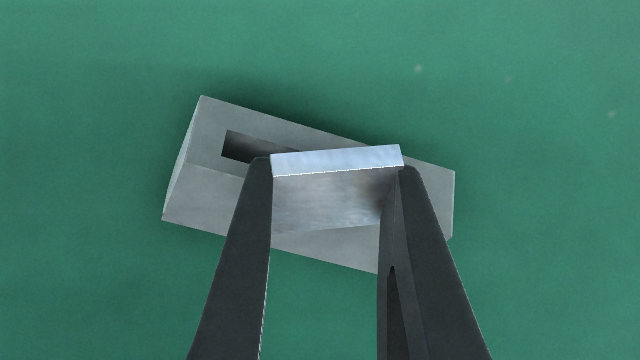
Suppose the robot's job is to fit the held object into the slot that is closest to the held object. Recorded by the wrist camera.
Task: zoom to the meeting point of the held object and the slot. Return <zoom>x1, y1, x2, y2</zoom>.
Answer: <zoom>140, 50, 440, 350</zoom>
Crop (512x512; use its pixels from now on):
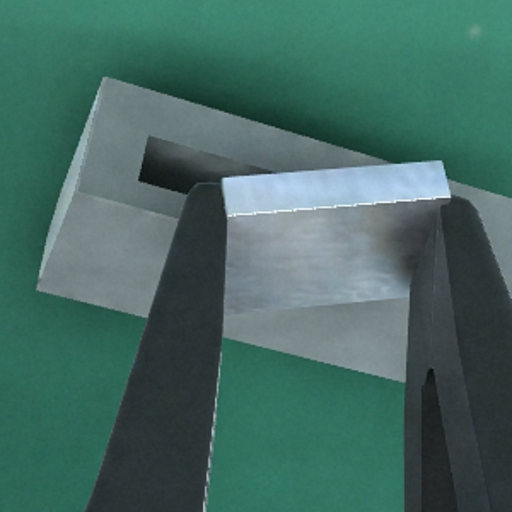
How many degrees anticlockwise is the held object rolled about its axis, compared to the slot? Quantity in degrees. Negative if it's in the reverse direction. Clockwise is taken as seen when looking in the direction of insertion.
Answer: 15
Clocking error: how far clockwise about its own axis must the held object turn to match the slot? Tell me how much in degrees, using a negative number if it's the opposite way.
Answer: 15
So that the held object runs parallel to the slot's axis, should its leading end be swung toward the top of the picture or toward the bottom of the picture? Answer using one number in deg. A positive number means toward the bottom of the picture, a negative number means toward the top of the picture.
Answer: -5
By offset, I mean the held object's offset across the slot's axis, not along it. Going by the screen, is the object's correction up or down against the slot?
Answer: The correction is up on the screen.
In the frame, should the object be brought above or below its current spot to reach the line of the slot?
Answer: Above
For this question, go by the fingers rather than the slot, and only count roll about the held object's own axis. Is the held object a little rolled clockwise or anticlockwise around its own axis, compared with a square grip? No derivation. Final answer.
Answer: anticlockwise
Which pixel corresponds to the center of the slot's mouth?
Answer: (239, 185)
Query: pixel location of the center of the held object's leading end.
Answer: (315, 289)
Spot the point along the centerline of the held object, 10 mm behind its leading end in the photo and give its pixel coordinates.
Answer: (325, 241)
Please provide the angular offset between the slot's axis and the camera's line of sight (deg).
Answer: 31
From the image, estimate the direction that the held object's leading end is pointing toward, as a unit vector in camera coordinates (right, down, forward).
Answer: [-0.09, 0.50, 0.86]
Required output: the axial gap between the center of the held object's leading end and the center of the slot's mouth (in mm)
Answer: 5
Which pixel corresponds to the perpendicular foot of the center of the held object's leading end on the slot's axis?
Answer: (252, 166)
